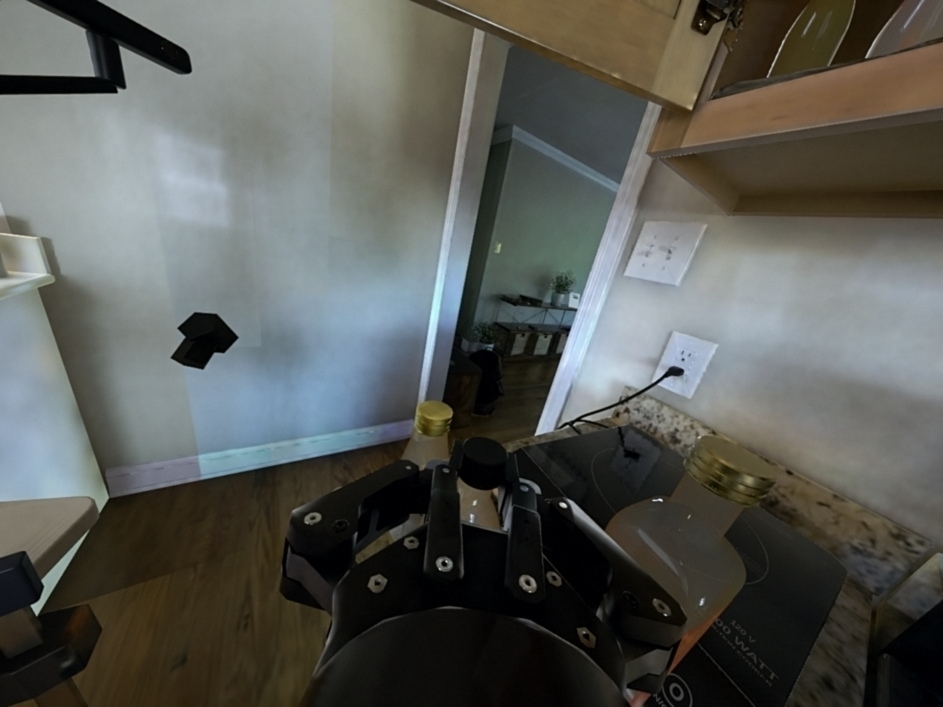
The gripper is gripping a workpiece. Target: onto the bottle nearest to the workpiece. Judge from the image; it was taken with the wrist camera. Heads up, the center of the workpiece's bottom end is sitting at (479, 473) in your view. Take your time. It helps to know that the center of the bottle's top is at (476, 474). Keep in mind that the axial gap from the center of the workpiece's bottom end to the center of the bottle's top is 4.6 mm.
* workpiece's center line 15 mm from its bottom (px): (484, 453)
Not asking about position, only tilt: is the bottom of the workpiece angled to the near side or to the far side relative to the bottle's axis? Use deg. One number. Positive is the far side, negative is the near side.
-5
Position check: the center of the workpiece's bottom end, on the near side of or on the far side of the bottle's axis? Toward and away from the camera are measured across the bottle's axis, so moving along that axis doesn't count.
near side
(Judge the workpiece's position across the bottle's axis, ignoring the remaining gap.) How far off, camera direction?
3 mm too close to the camera.
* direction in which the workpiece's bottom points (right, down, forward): [-0.20, 0.95, 0.25]
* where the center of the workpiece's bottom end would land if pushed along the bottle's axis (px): (478, 478)
